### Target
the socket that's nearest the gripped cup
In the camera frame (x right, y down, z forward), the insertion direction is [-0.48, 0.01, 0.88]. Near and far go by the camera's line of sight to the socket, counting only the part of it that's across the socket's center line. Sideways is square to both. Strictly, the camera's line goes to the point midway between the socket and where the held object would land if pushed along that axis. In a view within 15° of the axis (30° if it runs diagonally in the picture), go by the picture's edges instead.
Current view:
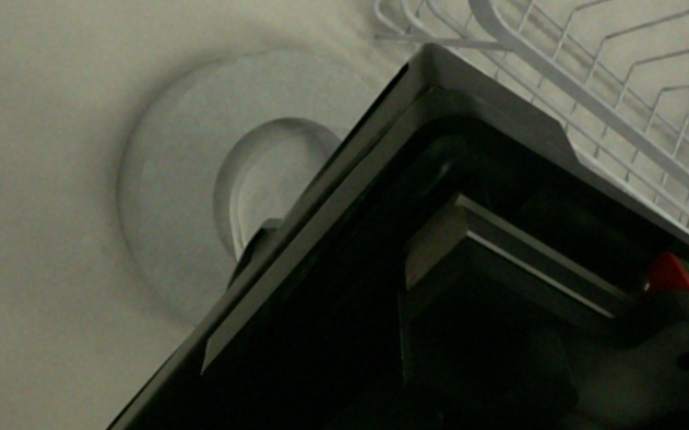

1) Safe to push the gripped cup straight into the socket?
Not yet. Swing the gripped cup's back end 22° up in the image and 15° farther from the camera, pivoting on its leading end. Then guide it straight in.
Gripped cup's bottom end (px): (317, 207)
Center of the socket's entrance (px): (290, 197)
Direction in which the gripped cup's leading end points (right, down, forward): [-0.12, -0.25, 0.96]
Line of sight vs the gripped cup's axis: 26°
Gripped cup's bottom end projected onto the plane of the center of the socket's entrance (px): (289, 197)
